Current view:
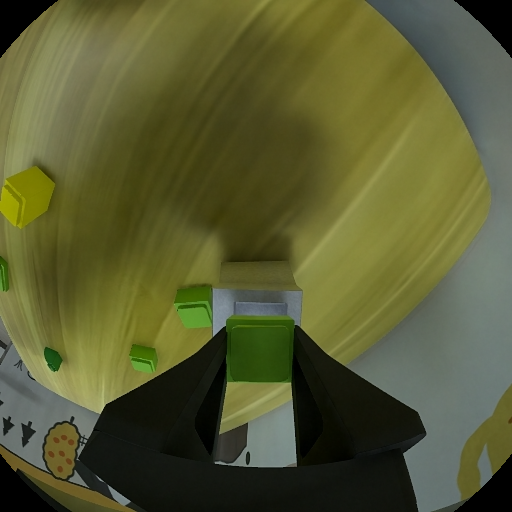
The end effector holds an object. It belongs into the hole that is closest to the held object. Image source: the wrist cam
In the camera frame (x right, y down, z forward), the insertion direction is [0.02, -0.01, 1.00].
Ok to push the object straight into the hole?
No. Tilt the object's rear end 10 deg to the far side, pivoting on its leading end. Shift the object 2.0 mm to the near side. Then guide it straight in.
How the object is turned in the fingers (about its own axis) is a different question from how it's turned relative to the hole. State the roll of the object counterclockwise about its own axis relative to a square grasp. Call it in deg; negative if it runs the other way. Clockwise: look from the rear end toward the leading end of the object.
1
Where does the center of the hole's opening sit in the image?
(259, 328)
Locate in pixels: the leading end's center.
(259, 343)
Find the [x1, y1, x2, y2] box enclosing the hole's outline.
[233, 301, 287, 352]
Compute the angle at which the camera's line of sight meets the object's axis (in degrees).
13 deg
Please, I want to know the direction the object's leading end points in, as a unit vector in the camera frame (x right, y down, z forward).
[0.02, 0.16, 0.99]
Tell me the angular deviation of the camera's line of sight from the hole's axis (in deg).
19 deg
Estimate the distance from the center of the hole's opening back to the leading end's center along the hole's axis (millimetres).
21.1 mm
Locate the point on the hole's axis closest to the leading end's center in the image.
(259, 340)
